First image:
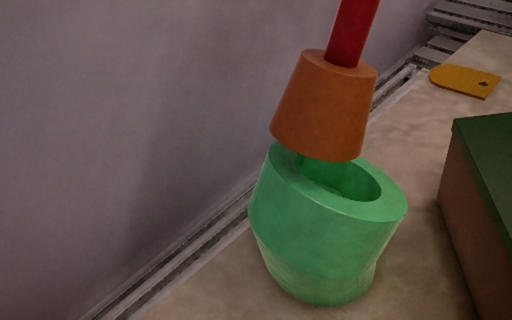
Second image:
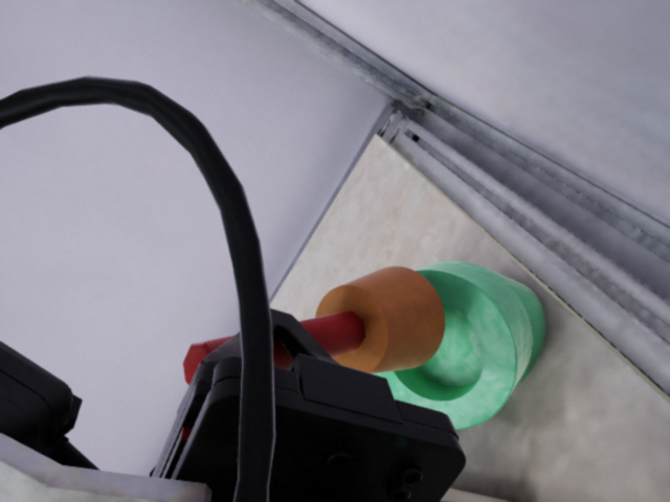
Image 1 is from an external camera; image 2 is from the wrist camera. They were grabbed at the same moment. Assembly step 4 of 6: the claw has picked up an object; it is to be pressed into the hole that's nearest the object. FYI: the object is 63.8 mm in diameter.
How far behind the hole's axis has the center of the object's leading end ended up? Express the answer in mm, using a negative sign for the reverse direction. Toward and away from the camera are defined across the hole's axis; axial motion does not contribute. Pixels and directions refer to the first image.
-15.8

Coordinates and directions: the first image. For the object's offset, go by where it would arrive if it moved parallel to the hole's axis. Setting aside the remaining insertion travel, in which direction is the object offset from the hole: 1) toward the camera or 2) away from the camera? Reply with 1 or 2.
1

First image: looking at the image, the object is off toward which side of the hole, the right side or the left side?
the left side

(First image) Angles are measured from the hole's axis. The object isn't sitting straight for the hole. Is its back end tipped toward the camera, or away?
Toward

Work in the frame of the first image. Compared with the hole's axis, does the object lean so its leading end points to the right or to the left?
Right

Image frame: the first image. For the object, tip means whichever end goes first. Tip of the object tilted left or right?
Right

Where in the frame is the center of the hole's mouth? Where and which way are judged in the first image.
[337, 173]

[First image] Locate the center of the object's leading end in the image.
[314, 136]

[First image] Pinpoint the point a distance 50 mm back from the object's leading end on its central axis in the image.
[338, 65]

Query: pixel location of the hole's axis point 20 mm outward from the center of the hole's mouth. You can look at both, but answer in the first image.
[349, 149]

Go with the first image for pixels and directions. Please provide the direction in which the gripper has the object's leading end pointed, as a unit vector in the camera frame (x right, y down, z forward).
[-0.21, 0.84, 0.51]

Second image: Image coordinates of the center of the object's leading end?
[397, 317]

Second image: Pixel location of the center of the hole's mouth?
[431, 350]

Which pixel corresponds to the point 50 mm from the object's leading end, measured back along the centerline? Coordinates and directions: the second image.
[351, 329]

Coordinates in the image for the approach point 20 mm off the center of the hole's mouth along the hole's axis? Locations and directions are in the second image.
[420, 359]

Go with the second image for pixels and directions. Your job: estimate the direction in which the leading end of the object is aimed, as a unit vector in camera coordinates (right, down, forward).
[0.59, -0.02, 0.80]

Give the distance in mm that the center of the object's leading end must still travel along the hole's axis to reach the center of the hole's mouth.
24.9 mm

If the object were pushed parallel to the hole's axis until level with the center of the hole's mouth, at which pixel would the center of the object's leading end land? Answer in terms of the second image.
[412, 309]

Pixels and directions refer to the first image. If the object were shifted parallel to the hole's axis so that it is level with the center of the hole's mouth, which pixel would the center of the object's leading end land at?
[301, 167]

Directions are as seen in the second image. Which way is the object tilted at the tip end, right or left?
Right

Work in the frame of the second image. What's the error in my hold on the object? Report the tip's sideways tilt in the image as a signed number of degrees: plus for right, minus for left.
5°
